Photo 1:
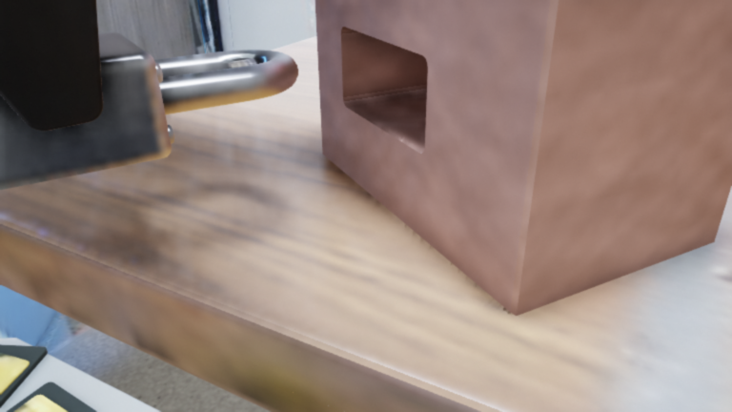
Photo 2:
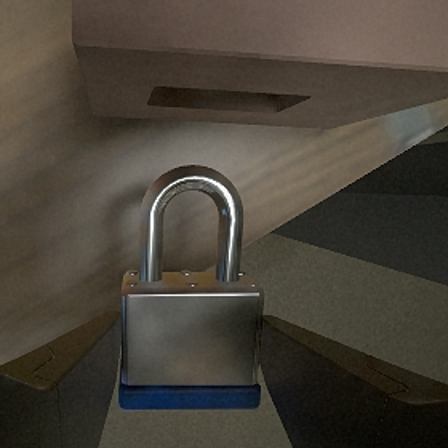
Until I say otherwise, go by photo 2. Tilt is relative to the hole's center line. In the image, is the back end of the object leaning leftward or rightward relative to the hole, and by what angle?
Rightward, 2°
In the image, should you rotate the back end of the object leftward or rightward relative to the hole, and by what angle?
Leftward, 2°
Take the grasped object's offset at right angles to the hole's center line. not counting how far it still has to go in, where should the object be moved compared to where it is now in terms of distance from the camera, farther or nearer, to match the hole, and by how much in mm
farther, 7.0 mm
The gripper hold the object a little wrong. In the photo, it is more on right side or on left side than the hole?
Left side
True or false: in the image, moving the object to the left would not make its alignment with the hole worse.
False
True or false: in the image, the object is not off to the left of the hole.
False
